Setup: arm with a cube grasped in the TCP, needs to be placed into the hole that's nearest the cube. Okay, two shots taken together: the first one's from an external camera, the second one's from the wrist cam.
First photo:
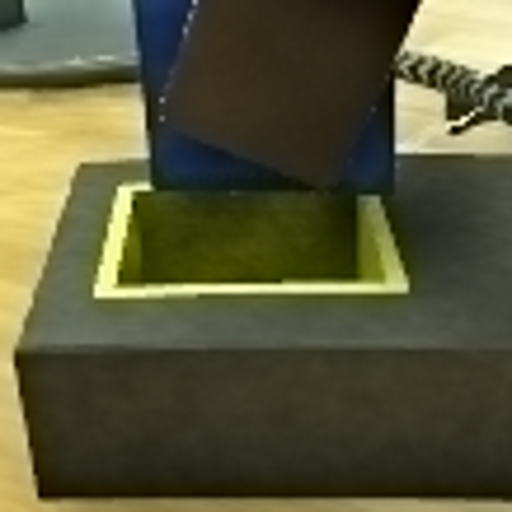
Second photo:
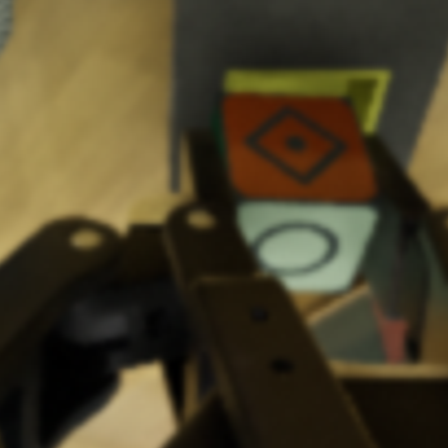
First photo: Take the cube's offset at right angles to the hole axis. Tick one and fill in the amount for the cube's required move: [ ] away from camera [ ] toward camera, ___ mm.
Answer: Toward camera, 8 mm
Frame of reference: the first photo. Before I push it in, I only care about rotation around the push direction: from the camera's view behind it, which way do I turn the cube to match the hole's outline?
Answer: Counterclockwise
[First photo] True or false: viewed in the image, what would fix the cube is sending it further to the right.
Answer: False
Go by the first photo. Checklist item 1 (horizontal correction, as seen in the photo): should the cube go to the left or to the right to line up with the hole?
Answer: Left
